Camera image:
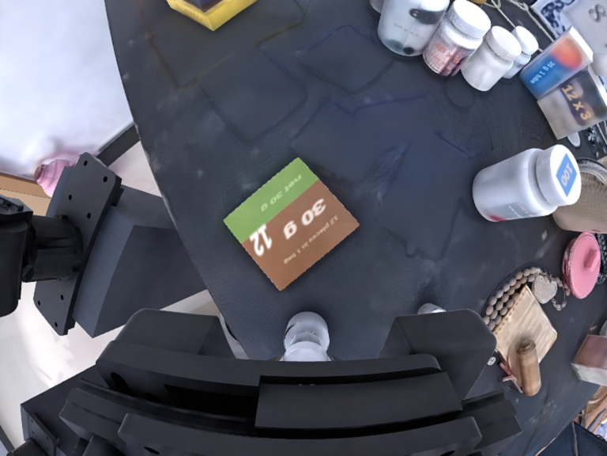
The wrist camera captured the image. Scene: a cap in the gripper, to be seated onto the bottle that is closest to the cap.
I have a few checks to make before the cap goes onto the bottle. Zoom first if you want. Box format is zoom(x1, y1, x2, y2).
zoom(240, 310, 340, 410)
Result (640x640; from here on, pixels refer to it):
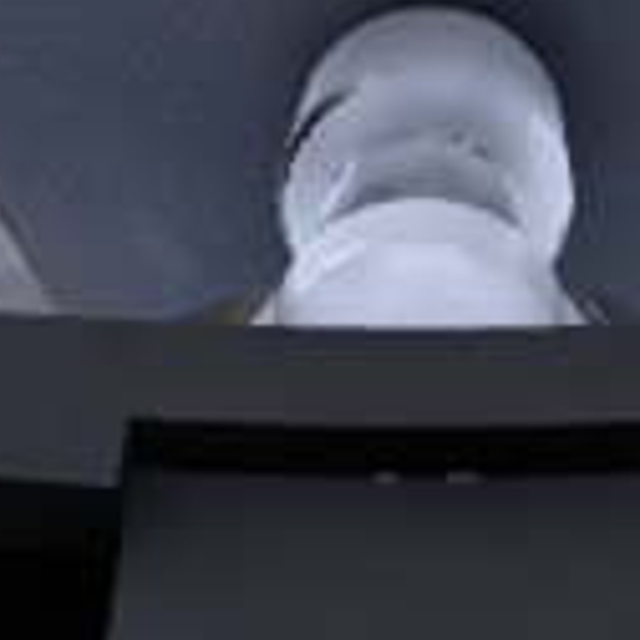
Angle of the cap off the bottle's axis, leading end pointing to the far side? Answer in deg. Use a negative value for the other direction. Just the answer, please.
-2
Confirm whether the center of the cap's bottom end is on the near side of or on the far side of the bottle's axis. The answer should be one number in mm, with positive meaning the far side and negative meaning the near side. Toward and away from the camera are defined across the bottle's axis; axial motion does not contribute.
+1.6
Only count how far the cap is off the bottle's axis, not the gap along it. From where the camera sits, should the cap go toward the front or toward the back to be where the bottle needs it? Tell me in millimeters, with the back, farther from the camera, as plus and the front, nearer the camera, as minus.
-1.6 mm
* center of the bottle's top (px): (422, 253)
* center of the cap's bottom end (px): (420, 322)
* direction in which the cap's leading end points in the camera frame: [0.01, 0.03, 1.00]
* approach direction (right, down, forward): [0.02, 0.05, 1.00]
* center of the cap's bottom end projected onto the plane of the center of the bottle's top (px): (422, 267)
